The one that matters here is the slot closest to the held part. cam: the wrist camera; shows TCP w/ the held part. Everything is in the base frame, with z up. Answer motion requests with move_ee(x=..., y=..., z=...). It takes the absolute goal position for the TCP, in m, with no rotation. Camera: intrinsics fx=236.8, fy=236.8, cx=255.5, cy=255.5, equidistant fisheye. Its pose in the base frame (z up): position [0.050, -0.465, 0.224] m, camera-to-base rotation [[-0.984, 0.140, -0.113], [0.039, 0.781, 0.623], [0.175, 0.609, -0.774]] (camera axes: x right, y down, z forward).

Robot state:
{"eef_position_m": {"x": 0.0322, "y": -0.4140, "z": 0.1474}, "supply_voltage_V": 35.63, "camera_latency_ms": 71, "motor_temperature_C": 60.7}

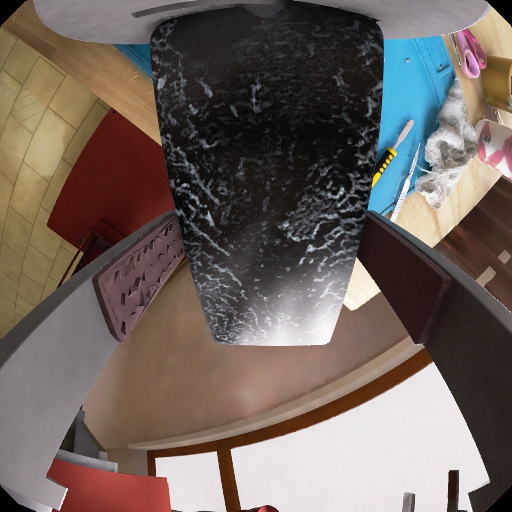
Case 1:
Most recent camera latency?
71 ms
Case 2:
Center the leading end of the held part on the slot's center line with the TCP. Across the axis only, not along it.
move_ee(x=0.0324, y=-0.4140, z=0.1494)
